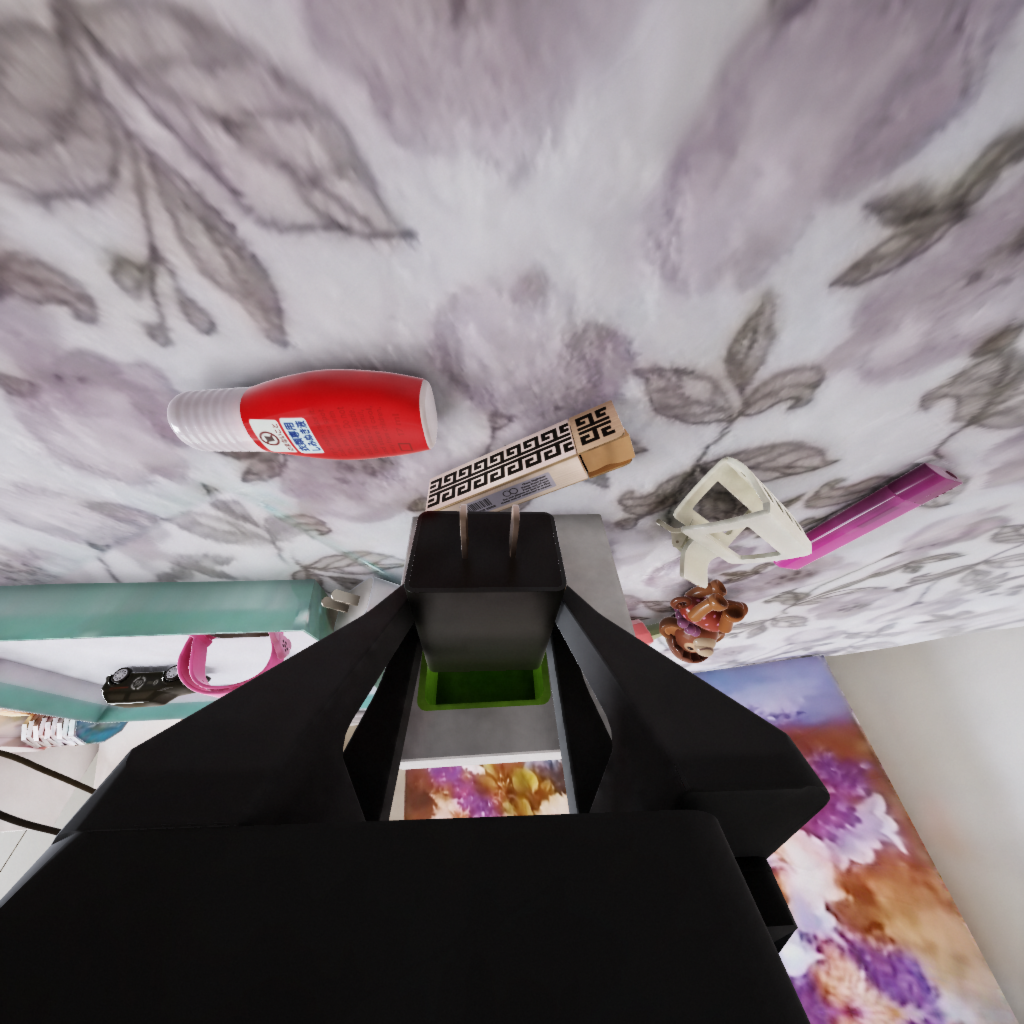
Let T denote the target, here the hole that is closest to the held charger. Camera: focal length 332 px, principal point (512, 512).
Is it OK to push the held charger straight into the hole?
No. Tilt the held charger's tail end 6 degrees to the near side, pivoting on its leading end. Shift the held charger 0.8 mm left and 7.8 mm to the near side. Then guide it straight in.

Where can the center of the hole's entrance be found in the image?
(484, 657)

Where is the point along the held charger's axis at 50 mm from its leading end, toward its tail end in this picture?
(487, 550)

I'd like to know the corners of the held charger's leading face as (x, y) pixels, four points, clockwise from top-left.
(435, 600), (534, 599), (542, 670), (426, 673)

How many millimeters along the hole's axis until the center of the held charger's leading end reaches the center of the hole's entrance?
3.8 mm

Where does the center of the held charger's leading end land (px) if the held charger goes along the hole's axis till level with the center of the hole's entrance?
(485, 636)

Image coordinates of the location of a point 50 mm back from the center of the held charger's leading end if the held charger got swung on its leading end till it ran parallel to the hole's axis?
(482, 567)

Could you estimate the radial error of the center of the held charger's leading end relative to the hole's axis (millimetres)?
7.8 mm
